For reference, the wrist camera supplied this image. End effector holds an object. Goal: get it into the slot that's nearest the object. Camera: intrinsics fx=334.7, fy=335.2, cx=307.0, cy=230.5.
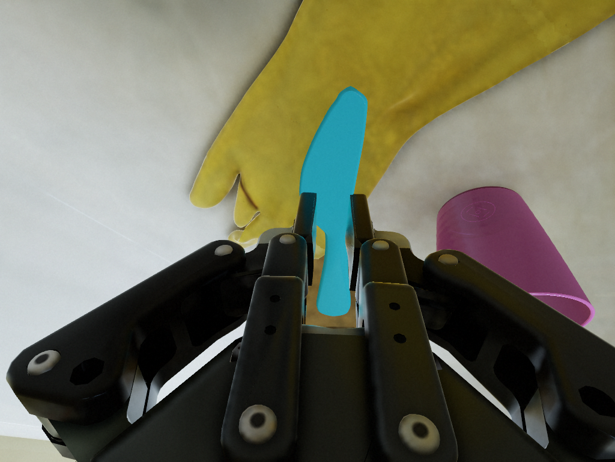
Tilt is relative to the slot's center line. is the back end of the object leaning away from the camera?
no
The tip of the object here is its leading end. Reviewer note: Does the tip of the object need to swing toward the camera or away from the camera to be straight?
The tip needs to swing 2° toward the camera.
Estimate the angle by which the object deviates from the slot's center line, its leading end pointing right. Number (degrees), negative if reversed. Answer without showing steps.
-8
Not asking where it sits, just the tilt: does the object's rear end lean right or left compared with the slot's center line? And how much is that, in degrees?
8° right
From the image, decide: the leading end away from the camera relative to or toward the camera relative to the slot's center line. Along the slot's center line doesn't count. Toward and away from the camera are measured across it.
Away
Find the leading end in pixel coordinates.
(332, 313)
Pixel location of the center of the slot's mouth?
(339, 331)
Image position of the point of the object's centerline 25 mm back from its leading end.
(333, 298)
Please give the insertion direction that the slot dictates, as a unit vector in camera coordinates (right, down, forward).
[0.18, 0.59, 0.79]
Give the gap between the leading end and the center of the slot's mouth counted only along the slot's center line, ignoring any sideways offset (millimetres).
17.1
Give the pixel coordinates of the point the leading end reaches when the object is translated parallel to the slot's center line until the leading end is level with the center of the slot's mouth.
(335, 322)
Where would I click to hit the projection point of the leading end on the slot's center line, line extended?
(337, 322)
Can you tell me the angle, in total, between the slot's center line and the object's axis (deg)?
8
